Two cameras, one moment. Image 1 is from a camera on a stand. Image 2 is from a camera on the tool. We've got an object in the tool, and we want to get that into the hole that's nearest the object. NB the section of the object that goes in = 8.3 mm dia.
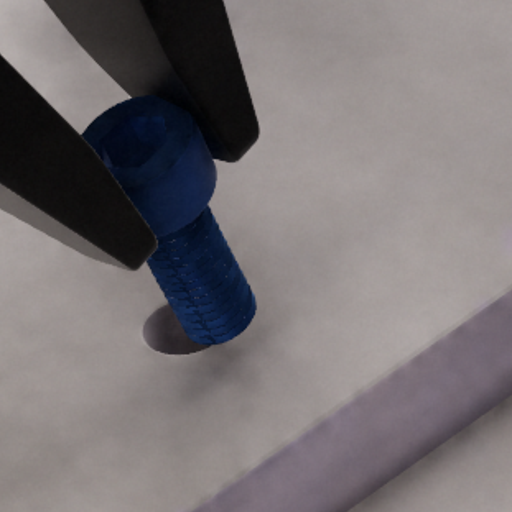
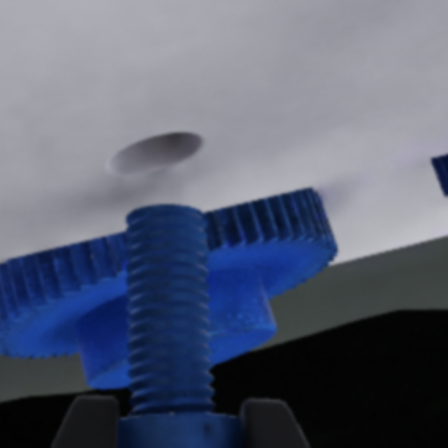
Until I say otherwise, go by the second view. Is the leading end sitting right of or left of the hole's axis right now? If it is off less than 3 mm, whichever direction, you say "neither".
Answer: neither
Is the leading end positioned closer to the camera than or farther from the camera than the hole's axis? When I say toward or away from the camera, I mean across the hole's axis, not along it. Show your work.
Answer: The second view: leading end at [166, 217], hole at [155, 156]
The first view: leading end at [221, 316], hole at [184, 325]
Let g be the gap along the axis, d the offset away from the second view's camera, and s the offset to the right in the second view
s ≈ -0.7 mm
In the second view it looks 6.1 mm out along the axis: 0.94 g + 0.34 d = 6.1
In the first view it looks 0.2 mm out along the axis: 0.78 g - 0.45 d + 0.43 s = 0.2
Solving: g = 4.2 mm, d = 6.2 mm
Answer: Farther
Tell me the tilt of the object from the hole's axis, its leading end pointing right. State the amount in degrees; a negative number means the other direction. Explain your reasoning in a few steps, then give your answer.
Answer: Leading end at [166, 217]
20 mm back along its center line: [173, 420]
If it were straight, that would be at [223, 412]
The difference has a component of 49.6 px left
At about 10.61 px/mm, that's 49.6 / 10.61 = 4.7 mm
Its tail end leans asin(4.7 / 20) = 14° that way, so its leading end points right
Answer: 14
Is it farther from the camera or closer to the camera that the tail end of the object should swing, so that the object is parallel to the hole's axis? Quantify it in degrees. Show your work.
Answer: If it were straight, the object would be seen about 74° from end-on
It's seen about 72° from end-on
Its tail end leans 74 - 72 = 2° closer to the camera, so its leading end points farther from the camera
Answer: 2° farther
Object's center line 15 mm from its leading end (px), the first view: [174, 225]
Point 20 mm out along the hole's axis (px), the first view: [154, 178]
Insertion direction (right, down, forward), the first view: [0.20, 0.78, 0.59]
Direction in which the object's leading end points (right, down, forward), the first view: [0.37, 0.64, 0.67]
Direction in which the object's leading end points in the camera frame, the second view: [-0.03, -0.94, 0.33]
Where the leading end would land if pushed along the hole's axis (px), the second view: [154, 178]
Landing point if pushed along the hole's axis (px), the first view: [227, 347]
